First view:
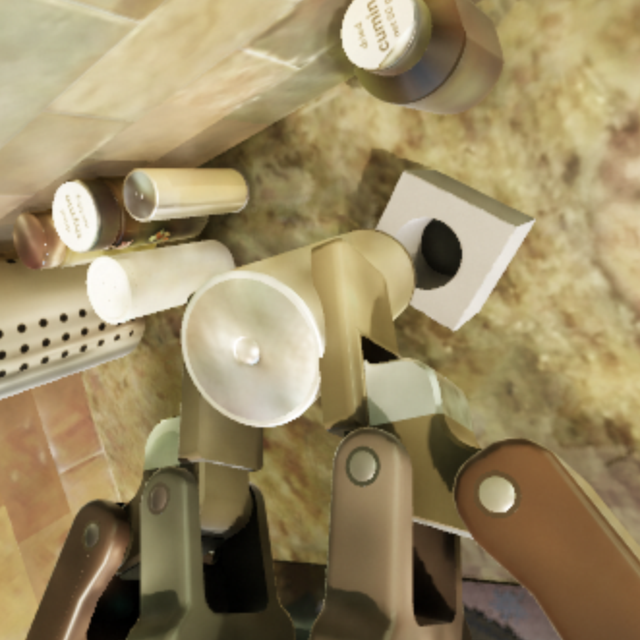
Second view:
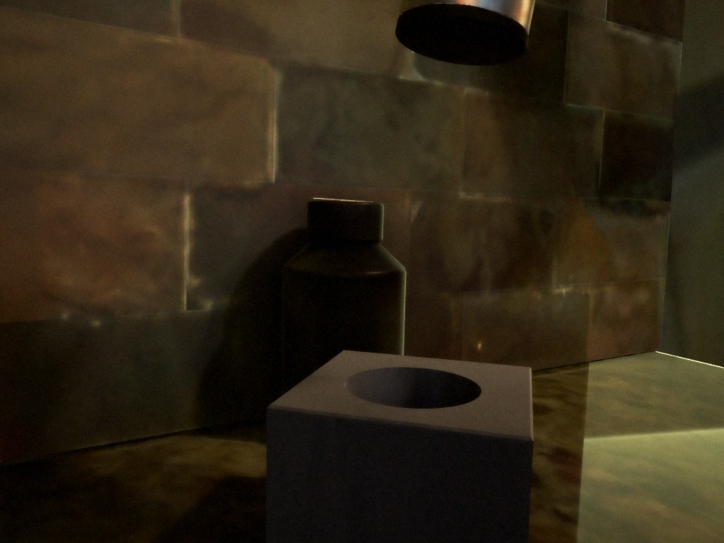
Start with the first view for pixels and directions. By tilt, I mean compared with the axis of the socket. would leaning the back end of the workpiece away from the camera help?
yes
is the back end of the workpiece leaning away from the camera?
no
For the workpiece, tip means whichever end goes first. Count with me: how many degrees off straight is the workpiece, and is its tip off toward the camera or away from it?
8 degrees, away from the camera.
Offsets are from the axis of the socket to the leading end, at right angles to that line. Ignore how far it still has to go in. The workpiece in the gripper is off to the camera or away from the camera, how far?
To the camera, 11 mm.
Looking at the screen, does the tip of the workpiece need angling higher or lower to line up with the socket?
Lower
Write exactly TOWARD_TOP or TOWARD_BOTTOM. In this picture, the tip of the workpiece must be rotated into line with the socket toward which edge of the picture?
TOWARD_BOTTOM
